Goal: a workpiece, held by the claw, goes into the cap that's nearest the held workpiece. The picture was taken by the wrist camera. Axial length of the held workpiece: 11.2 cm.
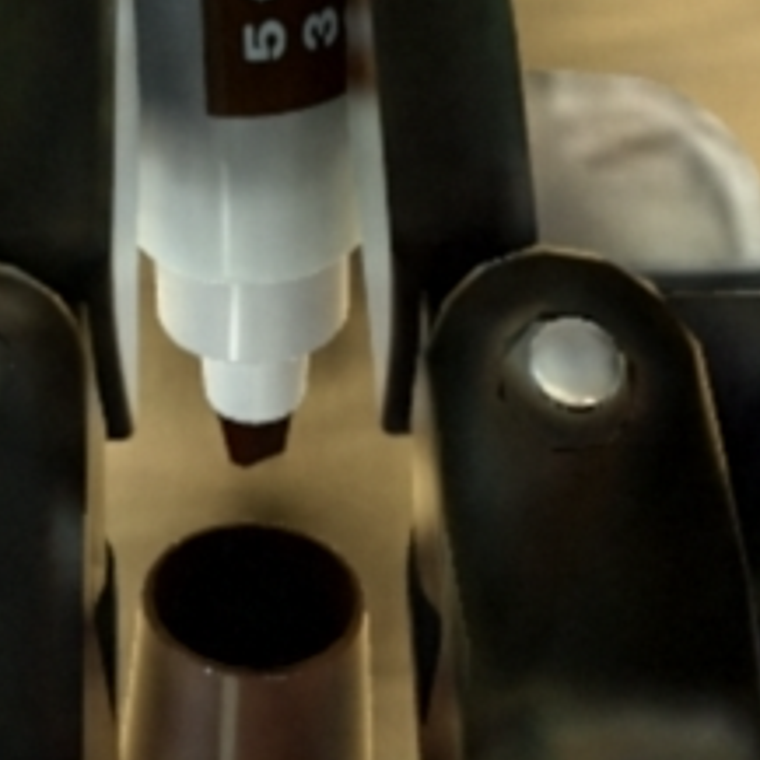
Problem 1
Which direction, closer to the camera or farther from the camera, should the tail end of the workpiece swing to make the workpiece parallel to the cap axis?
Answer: Farther

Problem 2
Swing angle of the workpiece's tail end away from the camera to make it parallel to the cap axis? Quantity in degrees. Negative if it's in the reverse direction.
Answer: +2.4

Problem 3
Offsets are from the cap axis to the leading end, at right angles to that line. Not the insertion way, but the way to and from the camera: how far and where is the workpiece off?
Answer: 4.1 mm too far from the camera

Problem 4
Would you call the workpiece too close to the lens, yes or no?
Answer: No

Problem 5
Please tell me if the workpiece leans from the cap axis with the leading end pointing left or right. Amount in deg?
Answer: Right, 3.7°

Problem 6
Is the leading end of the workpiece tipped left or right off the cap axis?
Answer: Right
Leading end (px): (262, 464)
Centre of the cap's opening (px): (253, 594)
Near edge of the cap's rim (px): (250, 668)
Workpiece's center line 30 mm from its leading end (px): (250, 84)
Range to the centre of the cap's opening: 16.1 cm
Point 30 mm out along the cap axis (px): (272, 213)
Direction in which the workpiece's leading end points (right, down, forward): [0.03, 0.91, 0.41]
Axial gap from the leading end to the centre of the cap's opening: 7.6 mm
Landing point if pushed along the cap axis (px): (258, 553)
